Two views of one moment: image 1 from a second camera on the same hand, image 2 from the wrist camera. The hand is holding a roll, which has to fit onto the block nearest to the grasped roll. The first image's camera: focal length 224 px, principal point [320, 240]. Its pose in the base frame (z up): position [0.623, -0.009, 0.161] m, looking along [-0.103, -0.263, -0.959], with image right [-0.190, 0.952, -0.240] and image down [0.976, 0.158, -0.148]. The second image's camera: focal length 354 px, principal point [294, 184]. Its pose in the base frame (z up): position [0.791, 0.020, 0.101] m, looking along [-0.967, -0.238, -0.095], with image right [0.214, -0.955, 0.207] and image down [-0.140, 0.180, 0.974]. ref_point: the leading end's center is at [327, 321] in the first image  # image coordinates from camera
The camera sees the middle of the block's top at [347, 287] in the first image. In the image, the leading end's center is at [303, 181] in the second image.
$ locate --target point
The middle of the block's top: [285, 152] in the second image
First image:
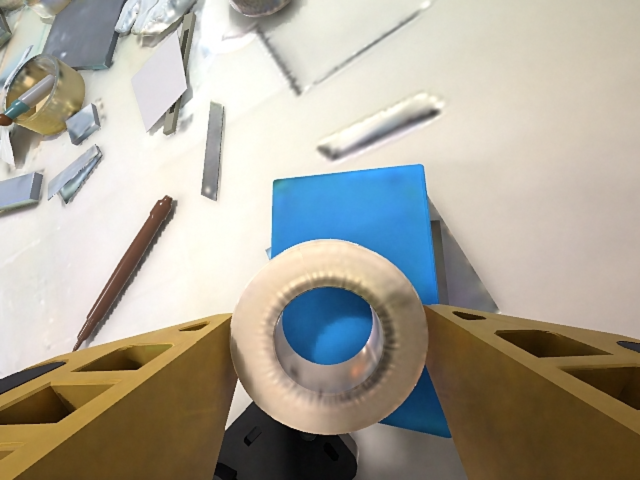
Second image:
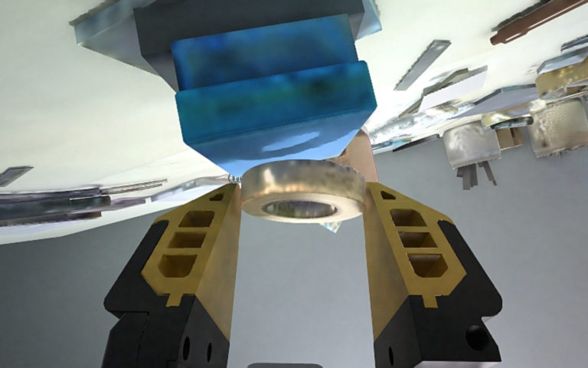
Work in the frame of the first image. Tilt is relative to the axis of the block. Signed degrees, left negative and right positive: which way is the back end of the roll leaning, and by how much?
+14°
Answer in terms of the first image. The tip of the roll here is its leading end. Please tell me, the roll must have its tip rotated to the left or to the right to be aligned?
To the right.
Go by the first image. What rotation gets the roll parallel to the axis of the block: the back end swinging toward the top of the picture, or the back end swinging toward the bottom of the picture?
up
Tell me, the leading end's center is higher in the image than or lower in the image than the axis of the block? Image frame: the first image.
lower
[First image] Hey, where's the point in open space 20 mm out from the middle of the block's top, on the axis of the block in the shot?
[339, 290]
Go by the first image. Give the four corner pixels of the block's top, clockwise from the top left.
[271, 178], [429, 159], [454, 439], [265, 411]
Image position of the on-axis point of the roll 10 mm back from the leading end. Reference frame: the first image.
[328, 336]
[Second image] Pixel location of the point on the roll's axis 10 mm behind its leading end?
[302, 203]
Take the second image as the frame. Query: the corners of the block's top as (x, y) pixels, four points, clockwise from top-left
[184, 145], [381, 105], [340, 156], [231, 179]
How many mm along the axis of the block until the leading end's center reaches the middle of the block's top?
16 mm
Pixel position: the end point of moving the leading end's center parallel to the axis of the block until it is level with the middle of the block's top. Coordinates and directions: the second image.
[295, 146]
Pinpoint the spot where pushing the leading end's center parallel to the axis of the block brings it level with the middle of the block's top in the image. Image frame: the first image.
[336, 313]
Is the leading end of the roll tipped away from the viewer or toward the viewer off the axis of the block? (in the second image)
away
